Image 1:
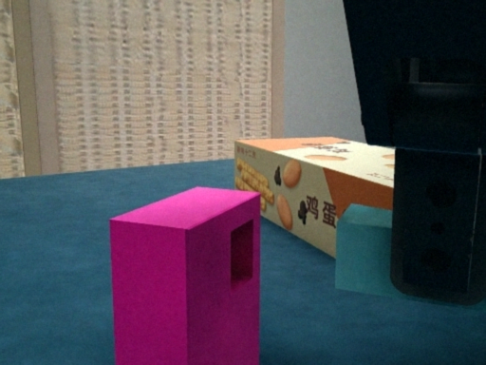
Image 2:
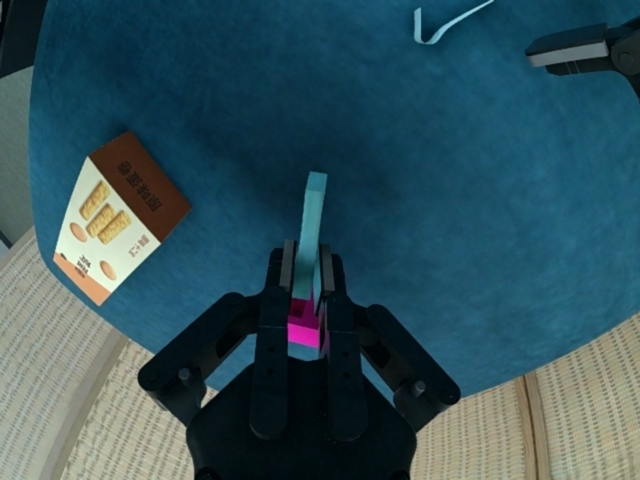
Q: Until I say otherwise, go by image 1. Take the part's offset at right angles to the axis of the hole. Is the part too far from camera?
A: No
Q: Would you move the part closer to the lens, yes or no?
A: No
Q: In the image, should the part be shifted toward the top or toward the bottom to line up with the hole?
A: Toward the bottom
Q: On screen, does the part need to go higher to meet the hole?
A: No
